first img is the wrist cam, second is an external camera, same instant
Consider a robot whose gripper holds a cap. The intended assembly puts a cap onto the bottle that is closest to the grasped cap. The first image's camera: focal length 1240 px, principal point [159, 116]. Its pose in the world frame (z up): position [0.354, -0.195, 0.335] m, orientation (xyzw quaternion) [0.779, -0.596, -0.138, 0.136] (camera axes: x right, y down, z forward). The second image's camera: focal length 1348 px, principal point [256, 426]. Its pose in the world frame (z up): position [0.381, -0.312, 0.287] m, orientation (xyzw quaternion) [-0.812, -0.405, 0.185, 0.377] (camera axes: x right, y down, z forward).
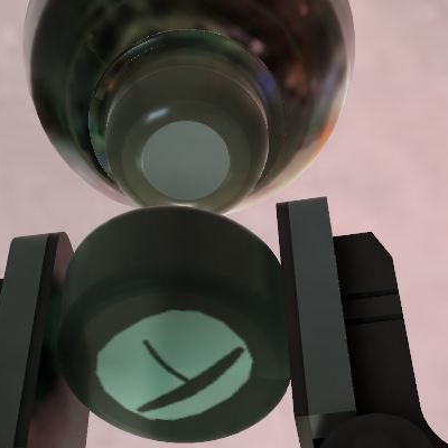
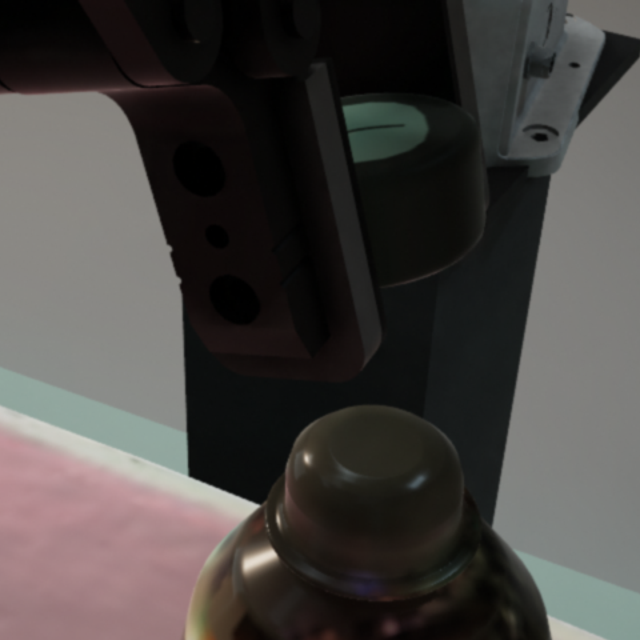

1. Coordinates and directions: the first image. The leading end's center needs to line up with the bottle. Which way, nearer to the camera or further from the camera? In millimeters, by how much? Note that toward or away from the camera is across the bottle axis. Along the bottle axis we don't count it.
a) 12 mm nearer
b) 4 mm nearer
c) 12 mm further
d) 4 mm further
b
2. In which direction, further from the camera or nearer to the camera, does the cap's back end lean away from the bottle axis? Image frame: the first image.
further
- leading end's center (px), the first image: [177, 287]
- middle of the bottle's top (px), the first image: [185, 160]
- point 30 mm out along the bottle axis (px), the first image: [178, 252]
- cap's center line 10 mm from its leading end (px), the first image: [174, 338]
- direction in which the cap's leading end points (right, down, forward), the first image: [0.05, -0.53, 0.85]
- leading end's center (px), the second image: [369, 242]
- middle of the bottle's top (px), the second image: [376, 445]
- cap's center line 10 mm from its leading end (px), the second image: [363, 170]
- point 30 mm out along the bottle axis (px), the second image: [391, 270]
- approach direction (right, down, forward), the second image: [-0.01, 0.76, 0.65]
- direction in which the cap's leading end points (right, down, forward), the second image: [0.13, 0.82, 0.56]
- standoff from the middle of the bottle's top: 33 mm
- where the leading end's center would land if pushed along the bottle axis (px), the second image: [356, 435]
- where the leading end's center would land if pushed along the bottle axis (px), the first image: [185, 181]
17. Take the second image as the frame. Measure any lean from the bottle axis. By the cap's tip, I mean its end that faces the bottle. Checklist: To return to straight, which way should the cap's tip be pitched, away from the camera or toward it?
The tip should be pitched 5° away from the camera.
